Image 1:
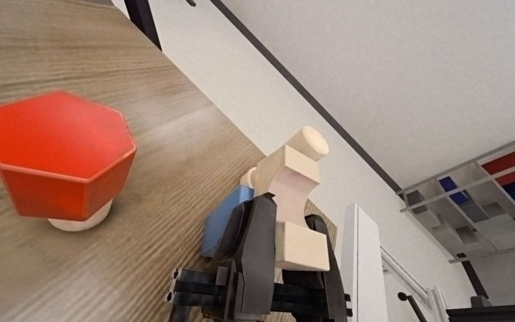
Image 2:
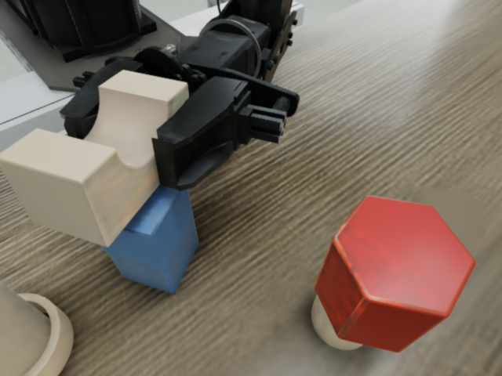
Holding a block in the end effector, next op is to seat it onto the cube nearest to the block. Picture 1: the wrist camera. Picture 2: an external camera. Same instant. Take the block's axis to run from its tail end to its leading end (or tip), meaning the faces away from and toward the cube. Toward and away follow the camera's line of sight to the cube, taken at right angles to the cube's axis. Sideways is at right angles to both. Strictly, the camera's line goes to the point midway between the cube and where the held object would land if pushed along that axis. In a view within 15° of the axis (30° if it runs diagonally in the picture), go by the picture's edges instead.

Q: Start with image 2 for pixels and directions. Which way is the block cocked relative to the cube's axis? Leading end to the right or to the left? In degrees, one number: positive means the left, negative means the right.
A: +5.2
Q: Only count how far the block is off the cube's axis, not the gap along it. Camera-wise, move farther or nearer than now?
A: Nearer
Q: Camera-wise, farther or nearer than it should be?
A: Farther
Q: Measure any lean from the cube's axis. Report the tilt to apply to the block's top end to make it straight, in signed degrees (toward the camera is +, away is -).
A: +6.8°
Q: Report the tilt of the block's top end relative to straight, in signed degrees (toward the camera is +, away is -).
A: -6.8°
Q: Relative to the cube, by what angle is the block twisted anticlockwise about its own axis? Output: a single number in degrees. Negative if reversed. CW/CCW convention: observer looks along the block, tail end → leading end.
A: -1.2
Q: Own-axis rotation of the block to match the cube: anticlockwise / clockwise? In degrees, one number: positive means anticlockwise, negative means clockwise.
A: +1.2
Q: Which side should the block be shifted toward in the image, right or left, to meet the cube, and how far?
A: Right, 1.5 mm
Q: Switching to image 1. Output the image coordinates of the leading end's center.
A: (271, 212)
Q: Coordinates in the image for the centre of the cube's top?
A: (258, 209)
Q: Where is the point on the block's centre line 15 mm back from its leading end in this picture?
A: (288, 206)
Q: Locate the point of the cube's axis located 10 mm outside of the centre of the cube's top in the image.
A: (268, 203)
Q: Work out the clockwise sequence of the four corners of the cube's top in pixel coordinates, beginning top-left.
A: (239, 182), (275, 196), (278, 237), (237, 227)
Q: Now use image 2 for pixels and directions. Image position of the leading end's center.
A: (123, 178)
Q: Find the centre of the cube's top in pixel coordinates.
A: (135, 196)
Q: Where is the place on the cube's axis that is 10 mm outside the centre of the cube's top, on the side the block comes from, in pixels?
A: (129, 180)
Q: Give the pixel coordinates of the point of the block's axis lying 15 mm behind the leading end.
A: (114, 146)
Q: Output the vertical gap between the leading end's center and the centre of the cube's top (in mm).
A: 5.9 mm
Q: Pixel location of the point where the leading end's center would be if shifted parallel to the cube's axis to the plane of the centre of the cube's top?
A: (127, 188)
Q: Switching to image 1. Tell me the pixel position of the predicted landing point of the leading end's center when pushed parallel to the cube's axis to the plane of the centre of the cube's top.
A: (265, 215)
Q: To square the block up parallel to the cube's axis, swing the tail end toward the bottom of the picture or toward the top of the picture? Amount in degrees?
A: up, 7.5°
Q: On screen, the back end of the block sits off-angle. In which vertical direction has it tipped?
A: Down
